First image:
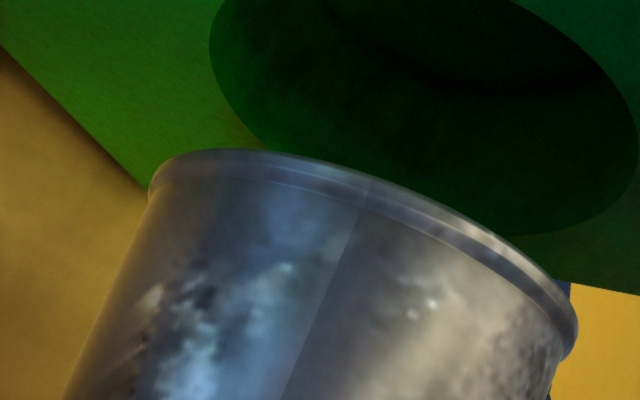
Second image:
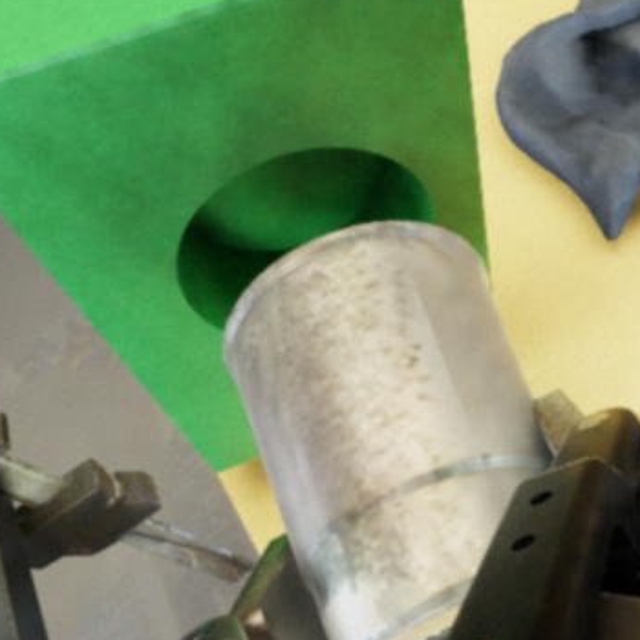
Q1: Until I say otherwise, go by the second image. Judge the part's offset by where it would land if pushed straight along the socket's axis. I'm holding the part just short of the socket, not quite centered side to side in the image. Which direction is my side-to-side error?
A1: Rightward.
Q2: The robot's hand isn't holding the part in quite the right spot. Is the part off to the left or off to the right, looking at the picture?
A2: It's off to the right.
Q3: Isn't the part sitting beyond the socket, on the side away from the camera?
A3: Yes
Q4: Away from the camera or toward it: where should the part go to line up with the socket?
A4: Toward it
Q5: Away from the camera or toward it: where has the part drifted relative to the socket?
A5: Away from it
